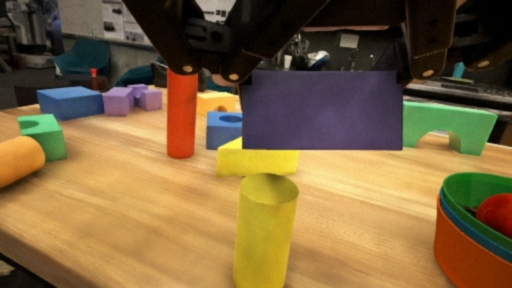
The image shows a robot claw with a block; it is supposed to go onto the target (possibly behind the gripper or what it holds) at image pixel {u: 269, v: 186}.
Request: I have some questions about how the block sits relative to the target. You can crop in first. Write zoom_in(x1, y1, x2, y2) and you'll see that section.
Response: zoom_in(180, 18, 450, 288)
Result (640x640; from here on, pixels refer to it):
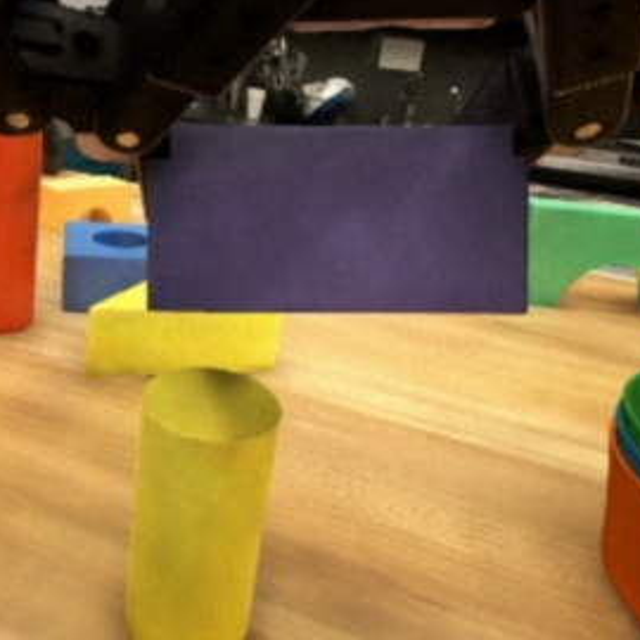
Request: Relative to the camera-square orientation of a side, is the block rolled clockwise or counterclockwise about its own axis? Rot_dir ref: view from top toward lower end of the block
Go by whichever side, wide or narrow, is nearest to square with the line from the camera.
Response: Counterclockwise
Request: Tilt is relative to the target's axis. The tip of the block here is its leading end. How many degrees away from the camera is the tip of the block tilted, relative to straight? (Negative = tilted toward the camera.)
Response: -21°
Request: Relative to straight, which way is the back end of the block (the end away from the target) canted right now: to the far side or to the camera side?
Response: Far side
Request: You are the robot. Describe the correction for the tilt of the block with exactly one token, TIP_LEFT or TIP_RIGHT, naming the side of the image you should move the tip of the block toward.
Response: TIP_LEFT
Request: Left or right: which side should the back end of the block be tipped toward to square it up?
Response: Right
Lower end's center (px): [305, 312]
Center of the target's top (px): [211, 400]
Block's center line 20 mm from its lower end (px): [305, 233]
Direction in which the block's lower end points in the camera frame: [0.00, 1.00, 0.00]
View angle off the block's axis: 89°
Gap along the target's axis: 28.1 mm
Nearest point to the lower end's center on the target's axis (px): [224, 304]
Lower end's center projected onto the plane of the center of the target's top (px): [288, 406]
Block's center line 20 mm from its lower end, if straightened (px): [318, 236]
